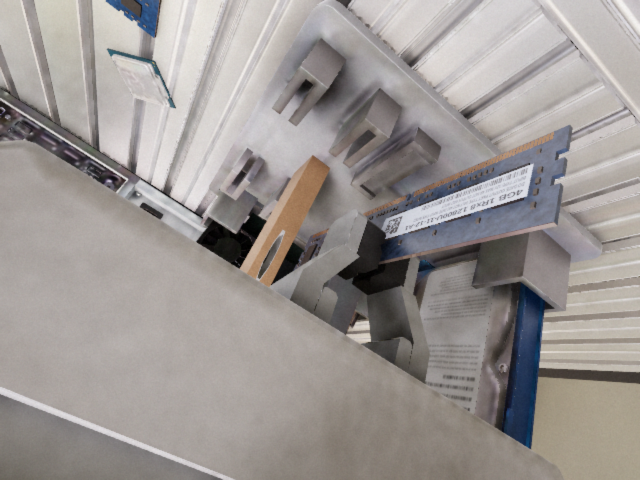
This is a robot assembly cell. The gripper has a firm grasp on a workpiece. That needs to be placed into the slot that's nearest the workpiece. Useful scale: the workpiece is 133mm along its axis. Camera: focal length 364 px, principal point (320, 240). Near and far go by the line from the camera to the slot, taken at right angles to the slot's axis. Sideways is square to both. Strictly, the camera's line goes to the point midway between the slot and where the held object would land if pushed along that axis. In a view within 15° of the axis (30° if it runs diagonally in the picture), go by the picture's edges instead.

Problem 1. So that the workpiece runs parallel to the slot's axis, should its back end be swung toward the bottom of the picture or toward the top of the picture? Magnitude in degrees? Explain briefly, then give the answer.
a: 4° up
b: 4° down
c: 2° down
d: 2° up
Leading end at (300, 259)
50 mm back along its center line: (353, 241)
If it were straight, that would be at (351, 234)
The difference has a component of 7.6 px toward the bottom of the picture
At about 2.37 px/mm, that's 7.6 / 2.37 = 3.2 mm
Its back end leans asin(3.2 / 50) = 4° that way, so its leading end points toward the top of the picture
So: a

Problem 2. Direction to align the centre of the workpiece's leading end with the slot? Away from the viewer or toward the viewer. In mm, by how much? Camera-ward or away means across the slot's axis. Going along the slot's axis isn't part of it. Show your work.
Leading end at (300, 259), slot at (271, 254)
Gap along the axis ≈ 15.0 mm
Pushed straight in, it lands at (288, 264)
Its miss has a component of 10.9 px away from the viewer
Scale that way ≈ 1.6 px/mm
Offset = 10.9 / 1.6 = 6.8 mm
So: toward, 6.8 mm

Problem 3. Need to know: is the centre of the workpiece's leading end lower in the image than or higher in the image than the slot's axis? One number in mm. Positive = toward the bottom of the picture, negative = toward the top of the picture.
9.7
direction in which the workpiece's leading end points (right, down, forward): [-0.50, 0.19, 0.85]
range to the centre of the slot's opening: 20.6 cm
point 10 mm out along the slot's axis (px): (277, 250)
